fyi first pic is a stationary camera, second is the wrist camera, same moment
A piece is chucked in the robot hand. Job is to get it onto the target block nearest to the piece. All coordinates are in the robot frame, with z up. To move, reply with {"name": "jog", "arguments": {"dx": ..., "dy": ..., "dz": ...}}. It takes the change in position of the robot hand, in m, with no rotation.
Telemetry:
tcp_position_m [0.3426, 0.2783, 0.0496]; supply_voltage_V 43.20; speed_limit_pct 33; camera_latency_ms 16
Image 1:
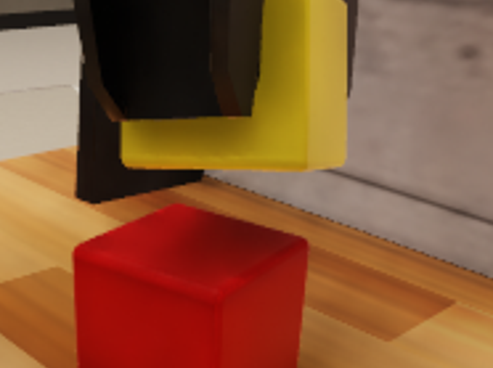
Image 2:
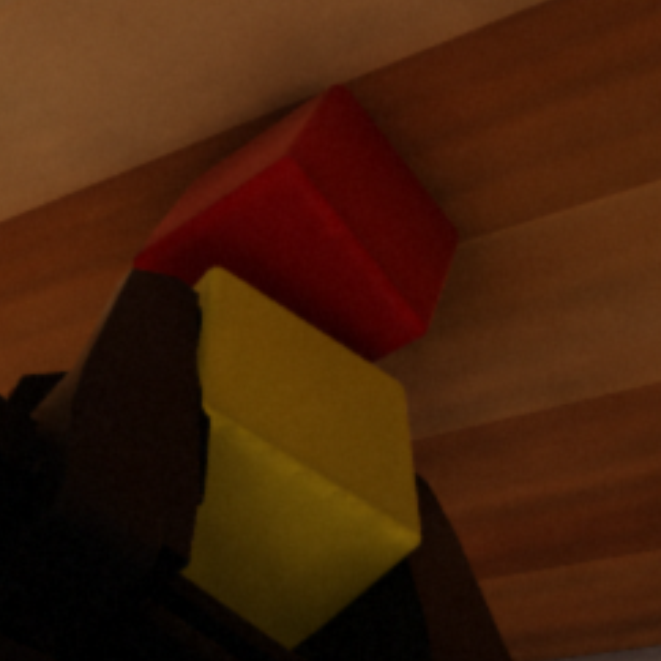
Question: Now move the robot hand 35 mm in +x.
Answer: {"name": "jog", "arguments": {"dx": 0.0350, "dy": 0.0000, "dz": 0.0000}}
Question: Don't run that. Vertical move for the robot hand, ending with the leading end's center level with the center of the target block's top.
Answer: {"name": "jog", "arguments": {"dx": 0.0000, "dy": 0.0000, "dz": -0.0126}}
